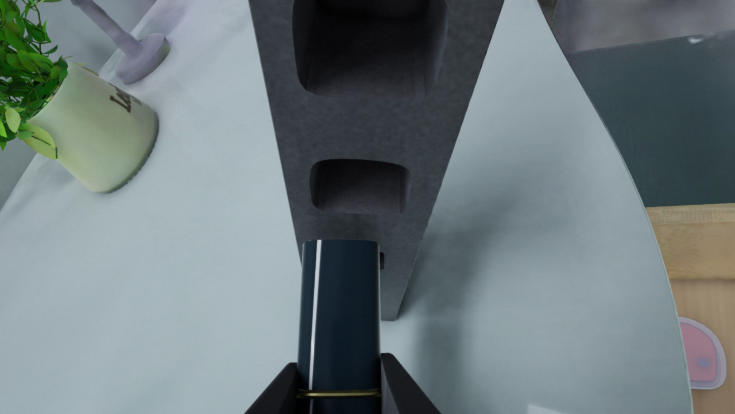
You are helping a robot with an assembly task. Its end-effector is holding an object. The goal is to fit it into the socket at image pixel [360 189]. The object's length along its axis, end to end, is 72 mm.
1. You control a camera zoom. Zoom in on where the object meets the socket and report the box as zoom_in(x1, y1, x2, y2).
zoom_in(150, 64, 500, 414)
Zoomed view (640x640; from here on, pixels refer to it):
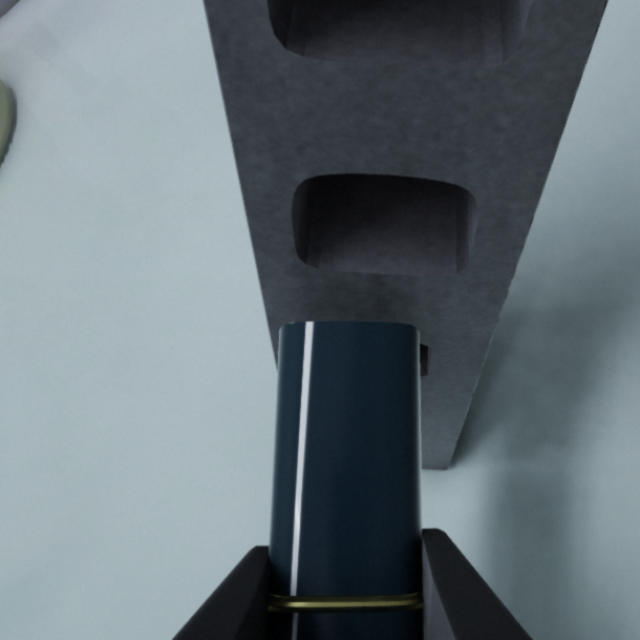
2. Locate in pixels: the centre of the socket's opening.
(384, 229)
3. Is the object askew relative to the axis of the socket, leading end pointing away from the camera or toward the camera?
toward
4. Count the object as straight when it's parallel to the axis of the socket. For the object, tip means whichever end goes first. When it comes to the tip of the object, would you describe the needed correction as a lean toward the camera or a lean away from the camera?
Away
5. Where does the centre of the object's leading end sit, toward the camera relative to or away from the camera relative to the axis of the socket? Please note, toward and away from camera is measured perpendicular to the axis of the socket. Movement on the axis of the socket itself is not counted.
away
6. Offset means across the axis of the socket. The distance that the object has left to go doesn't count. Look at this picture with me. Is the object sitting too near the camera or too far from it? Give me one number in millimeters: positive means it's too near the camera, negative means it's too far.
-20 mm
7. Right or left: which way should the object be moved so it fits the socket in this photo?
right
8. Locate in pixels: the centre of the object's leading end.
(349, 333)
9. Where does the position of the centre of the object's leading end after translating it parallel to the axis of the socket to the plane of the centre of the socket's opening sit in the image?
(352, 299)
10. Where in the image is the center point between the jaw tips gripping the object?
(347, 572)
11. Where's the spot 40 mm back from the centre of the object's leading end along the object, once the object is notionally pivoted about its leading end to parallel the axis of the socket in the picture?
(325, 620)
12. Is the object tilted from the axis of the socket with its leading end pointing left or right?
left
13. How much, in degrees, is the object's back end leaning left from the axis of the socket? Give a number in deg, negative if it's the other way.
-4
